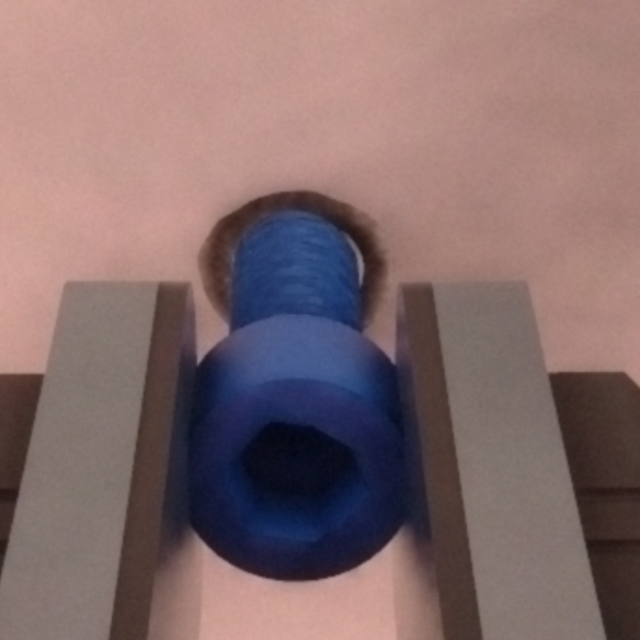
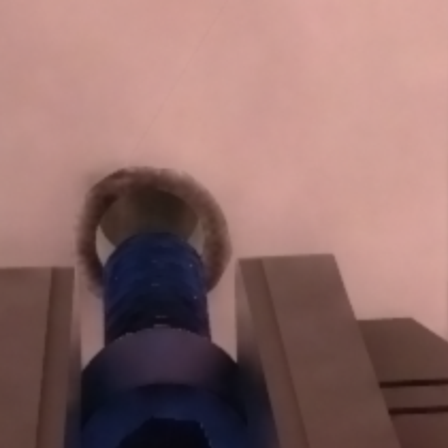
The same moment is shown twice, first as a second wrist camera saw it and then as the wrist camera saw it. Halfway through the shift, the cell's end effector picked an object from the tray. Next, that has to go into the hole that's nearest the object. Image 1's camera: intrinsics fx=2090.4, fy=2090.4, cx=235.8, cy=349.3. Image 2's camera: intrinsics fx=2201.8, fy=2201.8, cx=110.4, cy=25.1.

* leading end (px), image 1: x=295, y=268
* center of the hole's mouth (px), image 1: x=297, y=272
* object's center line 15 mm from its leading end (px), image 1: x=295, y=373
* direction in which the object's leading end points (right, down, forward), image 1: [0.02, -0.44, 0.90]
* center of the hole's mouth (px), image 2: x=150, y=241
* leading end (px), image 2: x=153, y=274
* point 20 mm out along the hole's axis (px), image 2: x=155, y=321
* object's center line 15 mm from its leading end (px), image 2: x=159, y=368
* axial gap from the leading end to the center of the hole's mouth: 3 mm
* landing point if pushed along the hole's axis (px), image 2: x=152, y=265
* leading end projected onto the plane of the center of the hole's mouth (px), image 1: x=295, y=247

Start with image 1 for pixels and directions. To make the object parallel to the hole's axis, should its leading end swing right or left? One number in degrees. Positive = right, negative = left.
0

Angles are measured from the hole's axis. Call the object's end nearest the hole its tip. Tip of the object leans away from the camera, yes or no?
Yes

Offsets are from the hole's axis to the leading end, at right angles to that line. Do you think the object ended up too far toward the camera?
Yes

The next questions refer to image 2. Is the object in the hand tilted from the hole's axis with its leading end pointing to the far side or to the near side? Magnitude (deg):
near side, 10°

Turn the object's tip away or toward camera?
away
